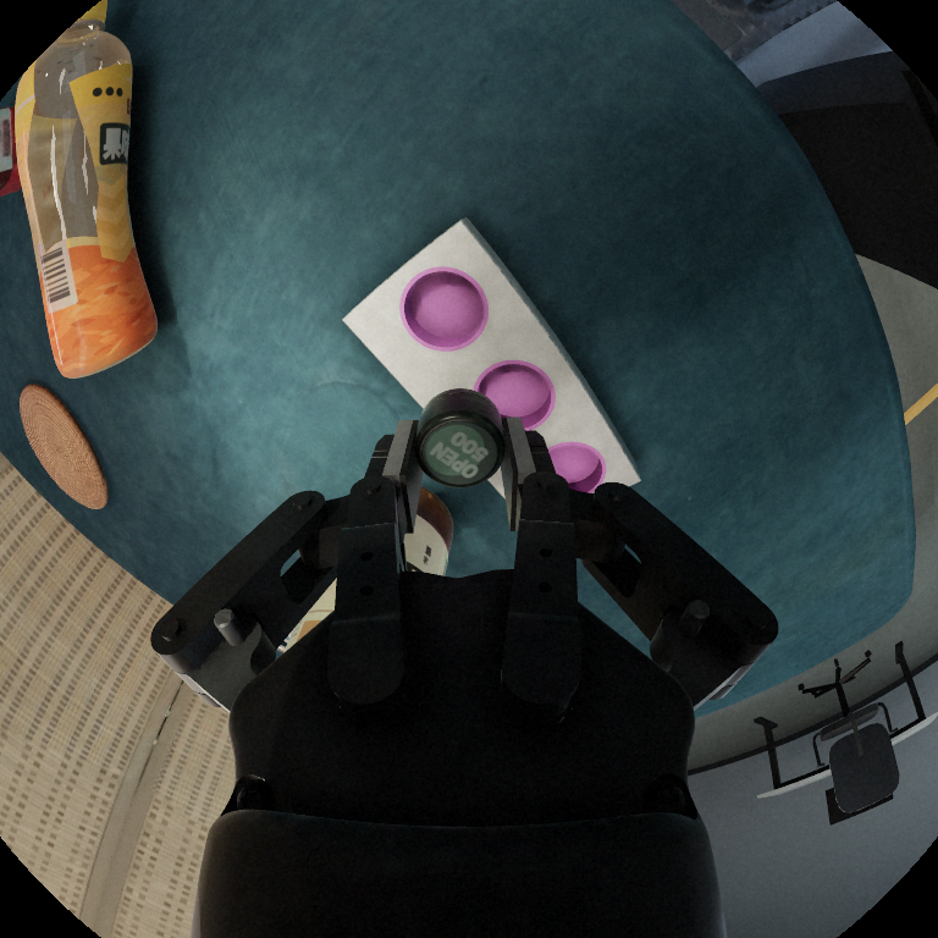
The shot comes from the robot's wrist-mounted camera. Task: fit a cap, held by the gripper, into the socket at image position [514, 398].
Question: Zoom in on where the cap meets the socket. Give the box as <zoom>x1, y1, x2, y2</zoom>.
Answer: <zoom>260, 240, 540, 520</zoom>
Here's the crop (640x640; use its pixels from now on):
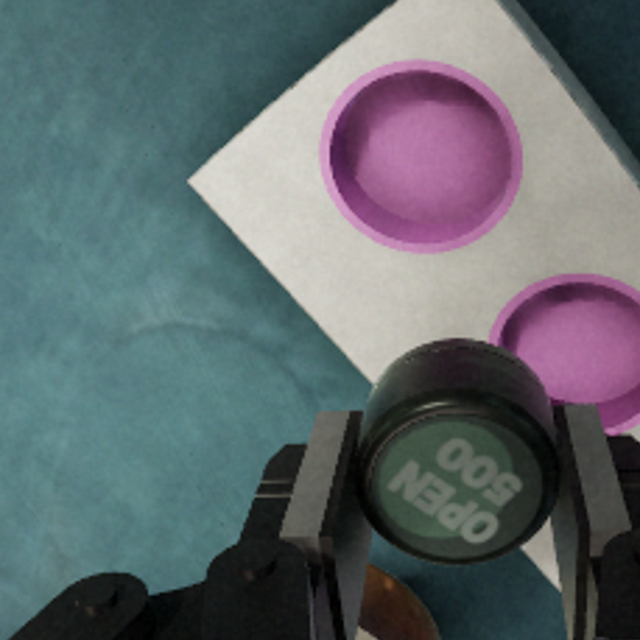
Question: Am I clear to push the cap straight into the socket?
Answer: Not yet. Swing the cap's rear end 7° left and 4° away from the camera, pivoting on its leading end. Shift the cap 19.2 mm right and 4.3 mm away from the camera. Then guide it straight in.
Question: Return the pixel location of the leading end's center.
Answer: [458, 423]
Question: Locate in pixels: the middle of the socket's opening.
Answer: [581, 360]
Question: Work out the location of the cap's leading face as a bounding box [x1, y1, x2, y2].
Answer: [364, 337, 552, 501]
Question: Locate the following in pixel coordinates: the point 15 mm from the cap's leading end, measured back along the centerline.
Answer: [457, 473]
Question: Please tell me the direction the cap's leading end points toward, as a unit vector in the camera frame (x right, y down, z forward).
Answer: [-0.01, -0.58, 0.82]
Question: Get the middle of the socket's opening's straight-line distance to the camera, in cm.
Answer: 18.1 cm
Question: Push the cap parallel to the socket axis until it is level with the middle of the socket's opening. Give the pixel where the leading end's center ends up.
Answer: [484, 324]
